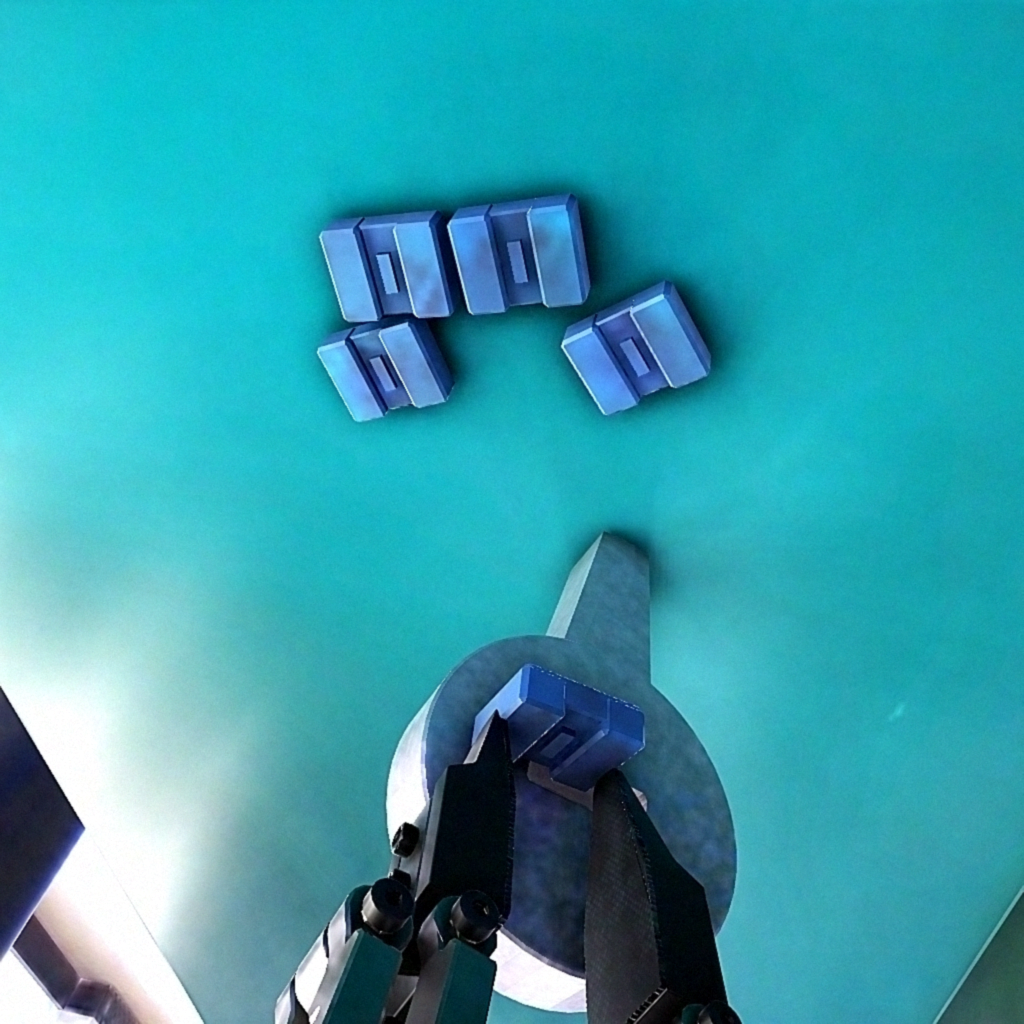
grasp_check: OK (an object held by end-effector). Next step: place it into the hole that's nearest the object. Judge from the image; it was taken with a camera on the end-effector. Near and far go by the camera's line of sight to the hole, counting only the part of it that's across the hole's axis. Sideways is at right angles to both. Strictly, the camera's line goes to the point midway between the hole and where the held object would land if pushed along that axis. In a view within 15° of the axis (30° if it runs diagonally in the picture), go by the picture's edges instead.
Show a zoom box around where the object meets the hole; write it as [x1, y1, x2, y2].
[340, 520, 790, 970]
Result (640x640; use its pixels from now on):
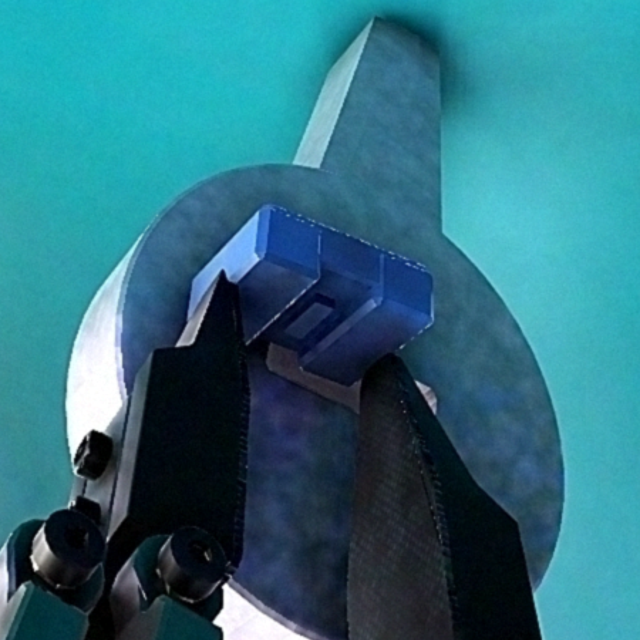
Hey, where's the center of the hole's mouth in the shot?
[353, 380]
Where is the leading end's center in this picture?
[271, 332]
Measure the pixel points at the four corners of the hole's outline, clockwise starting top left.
[277, 311], [437, 391], [432, 449], [264, 367]
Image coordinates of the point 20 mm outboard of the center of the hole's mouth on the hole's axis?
[422, 321]
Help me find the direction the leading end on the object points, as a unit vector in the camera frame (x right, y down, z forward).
[-0.47, 0.61, 0.64]
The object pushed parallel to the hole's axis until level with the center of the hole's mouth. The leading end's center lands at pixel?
[268, 335]
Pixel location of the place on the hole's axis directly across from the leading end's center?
[357, 377]
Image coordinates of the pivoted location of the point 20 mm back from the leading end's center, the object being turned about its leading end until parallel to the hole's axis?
[334, 270]
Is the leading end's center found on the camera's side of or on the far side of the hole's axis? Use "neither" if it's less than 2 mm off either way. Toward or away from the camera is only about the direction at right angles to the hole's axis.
camera's side
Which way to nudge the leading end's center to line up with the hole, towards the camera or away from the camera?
away
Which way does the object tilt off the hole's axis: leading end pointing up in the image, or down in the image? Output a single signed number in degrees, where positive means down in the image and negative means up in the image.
-1
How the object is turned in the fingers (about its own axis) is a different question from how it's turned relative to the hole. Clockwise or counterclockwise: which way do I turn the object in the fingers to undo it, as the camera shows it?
clockwise
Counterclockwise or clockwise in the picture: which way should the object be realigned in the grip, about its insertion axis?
clockwise
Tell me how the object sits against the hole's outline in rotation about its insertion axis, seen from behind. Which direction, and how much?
Counterclockwise, 7 degrees
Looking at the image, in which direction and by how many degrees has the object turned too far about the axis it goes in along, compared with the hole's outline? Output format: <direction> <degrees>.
counterclockwise 7
